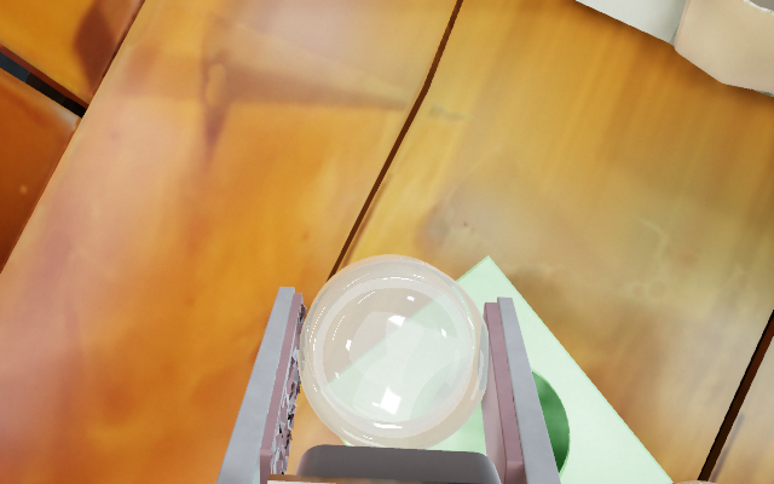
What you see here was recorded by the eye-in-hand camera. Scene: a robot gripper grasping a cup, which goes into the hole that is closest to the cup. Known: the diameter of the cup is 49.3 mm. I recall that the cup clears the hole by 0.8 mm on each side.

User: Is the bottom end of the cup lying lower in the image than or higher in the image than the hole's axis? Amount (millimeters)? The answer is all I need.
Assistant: higher, 27.3 mm
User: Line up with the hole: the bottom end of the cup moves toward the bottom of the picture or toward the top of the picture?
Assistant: down
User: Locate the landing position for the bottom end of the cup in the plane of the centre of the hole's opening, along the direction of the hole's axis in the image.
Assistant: (410, 349)
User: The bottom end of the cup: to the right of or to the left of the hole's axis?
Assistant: left
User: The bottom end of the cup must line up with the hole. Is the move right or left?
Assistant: right
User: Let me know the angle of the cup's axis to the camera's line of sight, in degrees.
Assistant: 3.1°
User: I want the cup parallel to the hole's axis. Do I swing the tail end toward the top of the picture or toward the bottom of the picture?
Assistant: up
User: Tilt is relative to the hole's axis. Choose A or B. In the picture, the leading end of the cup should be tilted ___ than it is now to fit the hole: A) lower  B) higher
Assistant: A
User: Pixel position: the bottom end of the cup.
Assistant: (389, 340)
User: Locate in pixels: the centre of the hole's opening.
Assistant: (487, 435)
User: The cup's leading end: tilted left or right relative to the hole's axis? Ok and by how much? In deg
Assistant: left, 11.4°
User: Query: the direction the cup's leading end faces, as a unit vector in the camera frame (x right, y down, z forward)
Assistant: [-0.01, 0.06, 1.00]
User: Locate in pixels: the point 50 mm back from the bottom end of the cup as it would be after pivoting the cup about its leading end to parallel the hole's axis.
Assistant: (350, 323)
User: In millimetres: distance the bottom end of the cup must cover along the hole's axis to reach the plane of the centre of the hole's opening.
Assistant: Unclear from nearly end-on: roughly 31 to 61 mm. A side view would settle it.
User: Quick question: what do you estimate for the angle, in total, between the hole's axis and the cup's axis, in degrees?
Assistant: 13.8°
